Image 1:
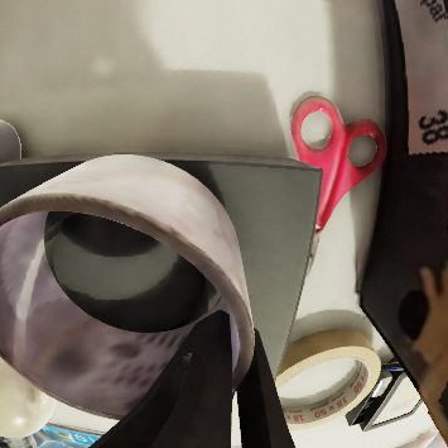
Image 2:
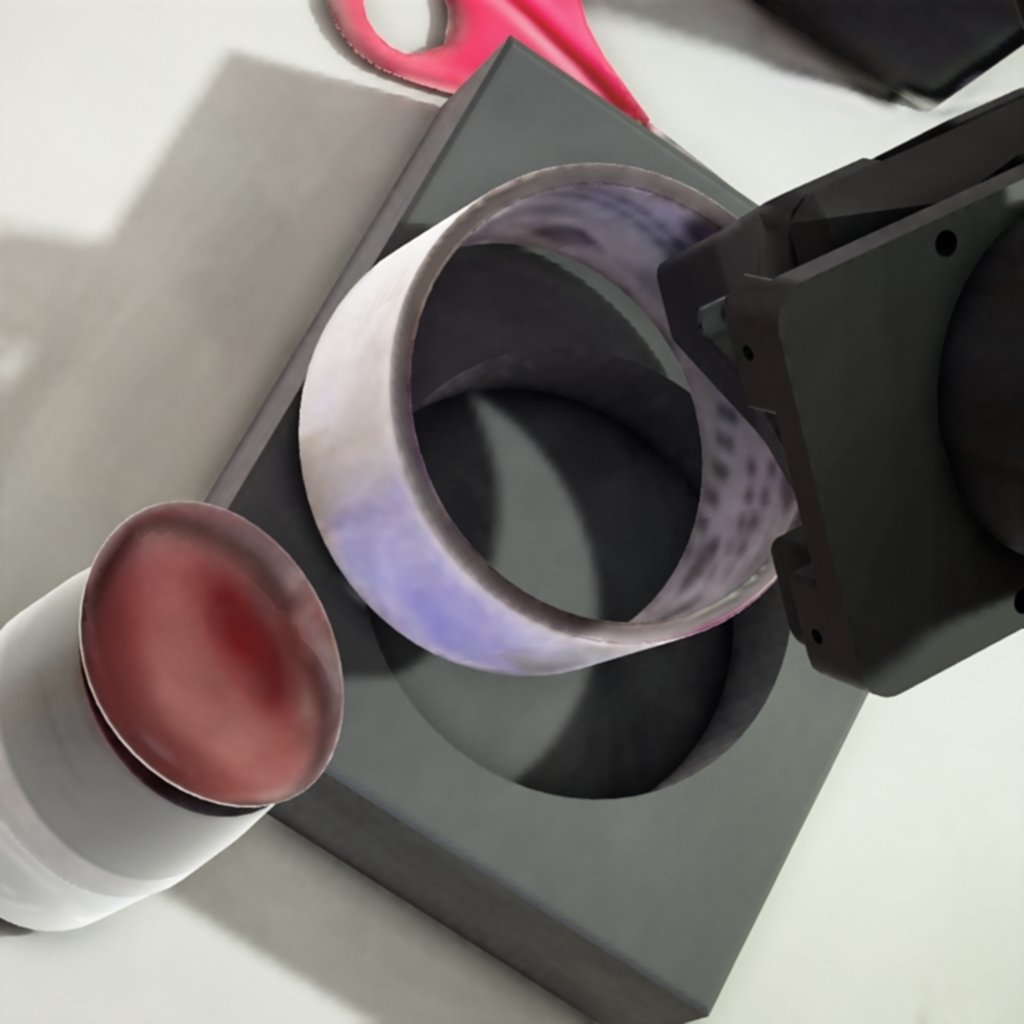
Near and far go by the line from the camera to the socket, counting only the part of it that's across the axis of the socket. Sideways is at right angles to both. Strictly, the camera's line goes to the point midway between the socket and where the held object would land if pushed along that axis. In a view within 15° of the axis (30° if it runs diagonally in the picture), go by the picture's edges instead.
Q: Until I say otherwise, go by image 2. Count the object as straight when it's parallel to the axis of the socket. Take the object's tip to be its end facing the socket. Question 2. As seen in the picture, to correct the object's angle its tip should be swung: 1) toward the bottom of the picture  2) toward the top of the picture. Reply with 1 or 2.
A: 1
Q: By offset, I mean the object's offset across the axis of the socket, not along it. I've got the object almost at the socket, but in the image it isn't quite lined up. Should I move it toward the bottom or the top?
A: bottom
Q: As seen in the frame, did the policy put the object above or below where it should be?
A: Above
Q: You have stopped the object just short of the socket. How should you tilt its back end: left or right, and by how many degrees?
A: Left, 3°
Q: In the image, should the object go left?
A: No
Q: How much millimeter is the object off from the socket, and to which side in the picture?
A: 14.3 mm to the left
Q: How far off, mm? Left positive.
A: 14.3 mm
